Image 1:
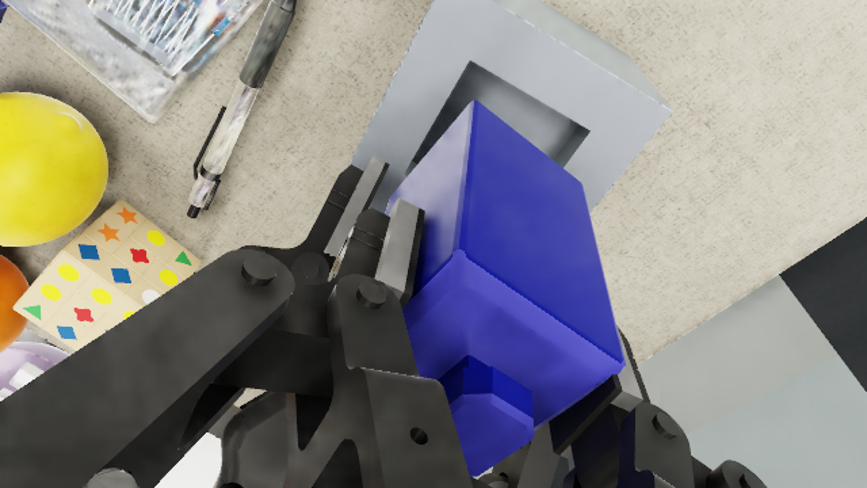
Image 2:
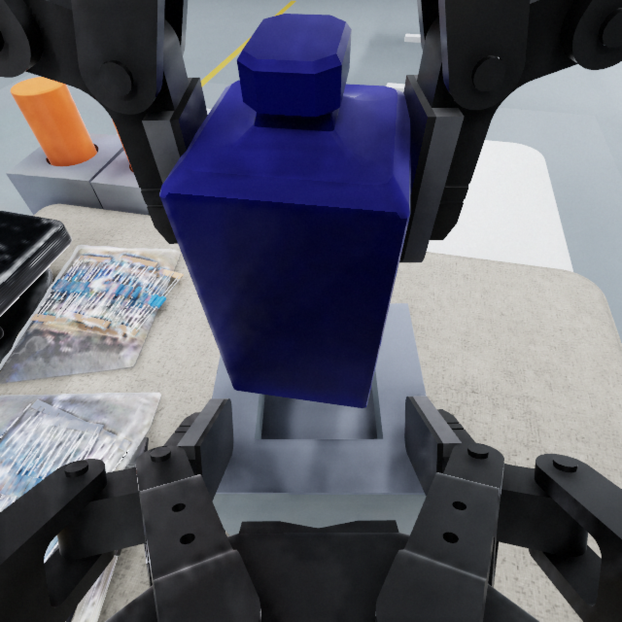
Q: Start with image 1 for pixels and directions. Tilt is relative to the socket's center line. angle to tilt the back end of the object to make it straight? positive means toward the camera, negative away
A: +3°
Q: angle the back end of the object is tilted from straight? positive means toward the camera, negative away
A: -3°
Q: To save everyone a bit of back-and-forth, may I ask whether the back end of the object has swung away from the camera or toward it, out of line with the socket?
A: Away
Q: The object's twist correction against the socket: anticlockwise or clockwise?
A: The twist correction is anticlockwise.
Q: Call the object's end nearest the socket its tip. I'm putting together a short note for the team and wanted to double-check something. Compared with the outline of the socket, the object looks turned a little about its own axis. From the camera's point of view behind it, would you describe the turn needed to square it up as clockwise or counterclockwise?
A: Counterclockwise
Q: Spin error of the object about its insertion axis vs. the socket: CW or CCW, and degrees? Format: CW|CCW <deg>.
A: CW 9
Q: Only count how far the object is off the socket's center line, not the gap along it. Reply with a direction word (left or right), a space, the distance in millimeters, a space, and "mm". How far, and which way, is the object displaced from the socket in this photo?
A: left 3.5 mm
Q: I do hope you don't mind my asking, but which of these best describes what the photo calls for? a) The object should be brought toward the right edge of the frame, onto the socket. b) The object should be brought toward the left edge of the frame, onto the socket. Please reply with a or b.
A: a
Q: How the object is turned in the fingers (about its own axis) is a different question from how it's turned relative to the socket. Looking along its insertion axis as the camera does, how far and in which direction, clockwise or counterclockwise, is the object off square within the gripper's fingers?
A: It's 10° clockwise off square in the fingers.
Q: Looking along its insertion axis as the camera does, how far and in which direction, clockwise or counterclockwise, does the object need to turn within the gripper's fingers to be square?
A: It needs to turn 10° counterclockwise in the fingers.
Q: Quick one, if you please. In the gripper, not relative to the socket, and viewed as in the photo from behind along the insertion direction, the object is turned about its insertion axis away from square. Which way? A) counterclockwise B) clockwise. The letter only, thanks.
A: B
